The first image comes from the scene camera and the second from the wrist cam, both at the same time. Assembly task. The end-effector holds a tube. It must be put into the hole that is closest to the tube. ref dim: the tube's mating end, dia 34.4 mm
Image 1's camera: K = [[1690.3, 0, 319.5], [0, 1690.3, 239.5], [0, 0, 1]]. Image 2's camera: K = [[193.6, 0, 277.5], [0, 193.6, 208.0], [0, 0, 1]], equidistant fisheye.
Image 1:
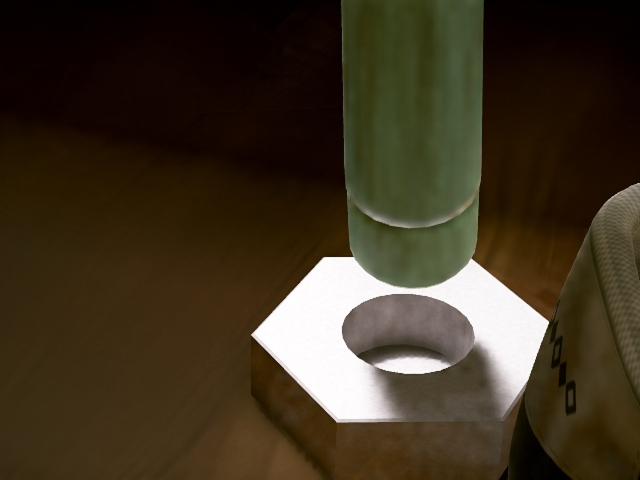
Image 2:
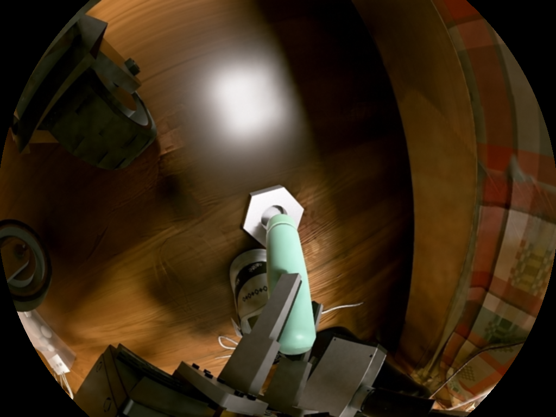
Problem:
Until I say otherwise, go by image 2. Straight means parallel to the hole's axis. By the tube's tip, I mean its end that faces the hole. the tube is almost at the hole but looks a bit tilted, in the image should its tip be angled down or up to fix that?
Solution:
its tip should be angled down.
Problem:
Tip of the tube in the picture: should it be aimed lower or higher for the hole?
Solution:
lower
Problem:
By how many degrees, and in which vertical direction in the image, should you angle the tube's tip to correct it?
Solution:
6° down
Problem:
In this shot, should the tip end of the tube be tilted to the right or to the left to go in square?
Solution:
It should be tilted to the left.
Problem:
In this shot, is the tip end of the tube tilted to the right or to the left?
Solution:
It's tilted to the right.
